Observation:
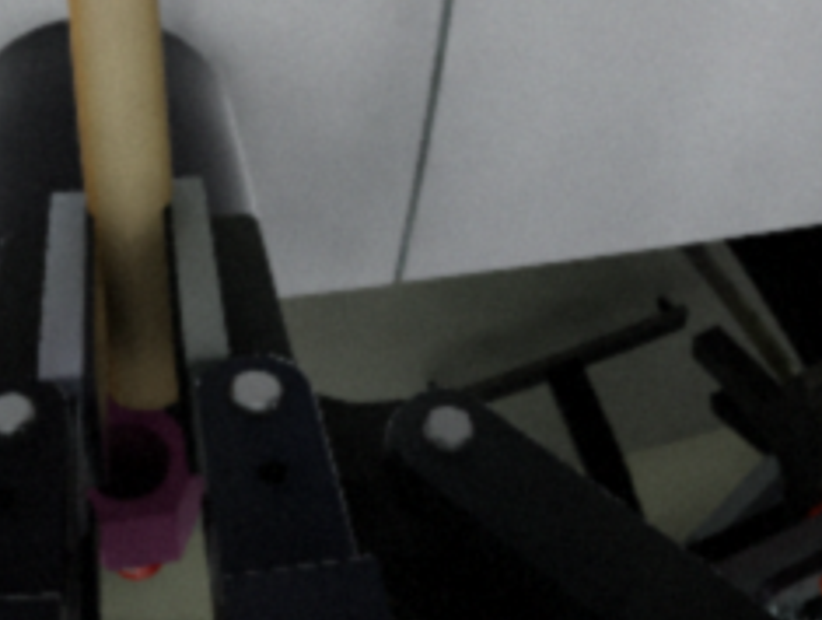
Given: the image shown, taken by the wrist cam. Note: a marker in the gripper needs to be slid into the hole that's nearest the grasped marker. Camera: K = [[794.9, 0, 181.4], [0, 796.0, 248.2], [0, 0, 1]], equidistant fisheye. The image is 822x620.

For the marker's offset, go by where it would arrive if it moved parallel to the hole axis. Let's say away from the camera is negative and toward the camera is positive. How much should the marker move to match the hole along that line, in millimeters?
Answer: +7.3 mm
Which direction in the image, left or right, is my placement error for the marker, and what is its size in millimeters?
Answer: Right, 5.3 mm
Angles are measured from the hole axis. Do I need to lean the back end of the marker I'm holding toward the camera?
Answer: Yes.
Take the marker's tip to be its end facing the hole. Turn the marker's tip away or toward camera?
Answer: away
